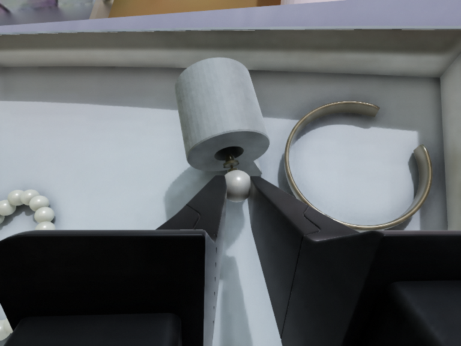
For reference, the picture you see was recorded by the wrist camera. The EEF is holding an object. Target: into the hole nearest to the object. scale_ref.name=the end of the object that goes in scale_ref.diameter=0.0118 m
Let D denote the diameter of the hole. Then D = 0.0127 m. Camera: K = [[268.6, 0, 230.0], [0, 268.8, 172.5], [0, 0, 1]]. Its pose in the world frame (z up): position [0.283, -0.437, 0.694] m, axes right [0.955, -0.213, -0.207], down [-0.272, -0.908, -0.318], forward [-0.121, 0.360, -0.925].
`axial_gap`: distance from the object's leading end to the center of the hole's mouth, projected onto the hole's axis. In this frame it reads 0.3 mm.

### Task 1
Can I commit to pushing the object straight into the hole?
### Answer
No. Swing the object's tail end 6.6° toward the viewer, pivoting on its leading end. Then guide it straight in.
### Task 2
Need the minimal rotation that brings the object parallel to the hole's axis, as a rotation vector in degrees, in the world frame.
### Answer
[-7, 0, 0]
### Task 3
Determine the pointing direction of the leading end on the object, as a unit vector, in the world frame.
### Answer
[-0.01, 0.99, 0.12]
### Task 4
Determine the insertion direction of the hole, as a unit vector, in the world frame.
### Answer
[0.00, 1.00, 0.00]
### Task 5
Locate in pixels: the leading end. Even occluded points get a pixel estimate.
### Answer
(228, 154)
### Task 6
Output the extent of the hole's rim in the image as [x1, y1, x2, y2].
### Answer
[214, 146, 243, 160]
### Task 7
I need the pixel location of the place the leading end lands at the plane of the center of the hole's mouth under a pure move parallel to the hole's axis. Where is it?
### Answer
(228, 153)
